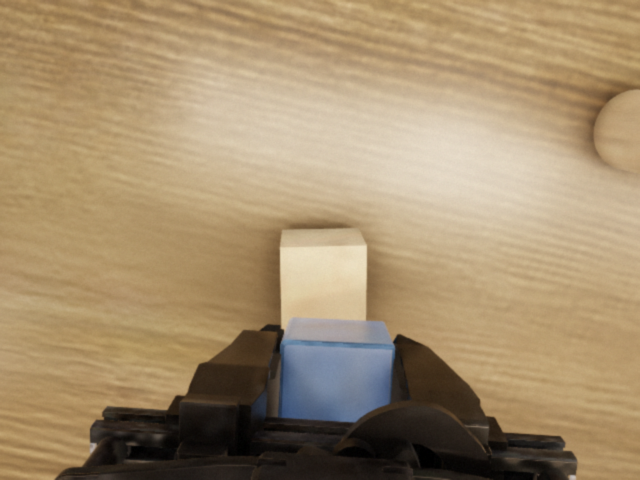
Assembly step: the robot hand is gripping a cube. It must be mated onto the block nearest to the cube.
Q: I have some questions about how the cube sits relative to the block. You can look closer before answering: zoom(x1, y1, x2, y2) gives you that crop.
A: zoom(190, 170, 500, 480)
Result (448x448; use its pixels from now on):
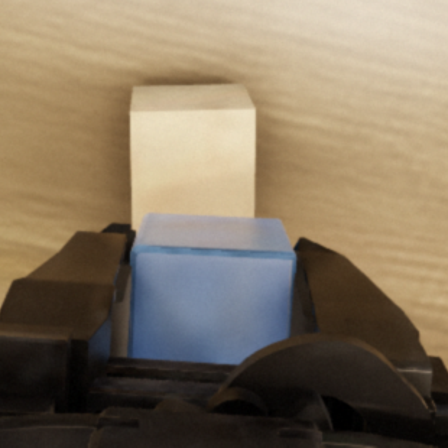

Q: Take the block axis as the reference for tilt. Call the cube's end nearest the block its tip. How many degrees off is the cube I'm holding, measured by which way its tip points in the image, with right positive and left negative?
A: 2°

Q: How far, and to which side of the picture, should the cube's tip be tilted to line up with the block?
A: 2° to the left

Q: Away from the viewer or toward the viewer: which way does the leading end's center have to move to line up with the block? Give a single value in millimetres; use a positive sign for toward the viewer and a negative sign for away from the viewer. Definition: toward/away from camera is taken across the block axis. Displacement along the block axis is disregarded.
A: 1

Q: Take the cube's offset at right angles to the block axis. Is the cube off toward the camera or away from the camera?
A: away from the camera

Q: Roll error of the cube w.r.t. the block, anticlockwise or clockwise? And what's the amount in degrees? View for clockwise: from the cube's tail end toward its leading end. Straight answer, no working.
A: clockwise, 3°

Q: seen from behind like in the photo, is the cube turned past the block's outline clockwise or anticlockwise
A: clockwise

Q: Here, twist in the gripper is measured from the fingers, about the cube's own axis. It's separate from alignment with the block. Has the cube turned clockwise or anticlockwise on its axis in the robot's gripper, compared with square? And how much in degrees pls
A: anticlockwise, 1°

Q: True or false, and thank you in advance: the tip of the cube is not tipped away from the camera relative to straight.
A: False

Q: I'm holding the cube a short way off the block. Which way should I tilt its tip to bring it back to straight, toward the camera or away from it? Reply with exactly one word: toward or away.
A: toward

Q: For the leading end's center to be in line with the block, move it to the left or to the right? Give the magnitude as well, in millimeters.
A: left, 2 mm
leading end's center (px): x=208, y=285
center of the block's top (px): x=193, y=234
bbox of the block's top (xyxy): [128, 108, 256, 351]
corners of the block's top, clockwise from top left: x=128, y=110, x=256, y=108, x=253, y=348, x=134, y=351
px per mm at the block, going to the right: 4.2
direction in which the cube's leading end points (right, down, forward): [0.02, -0.07, 1.00]
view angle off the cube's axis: 16°
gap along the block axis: 27 mm
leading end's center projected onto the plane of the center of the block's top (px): x=201, y=235
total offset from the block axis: 2 mm
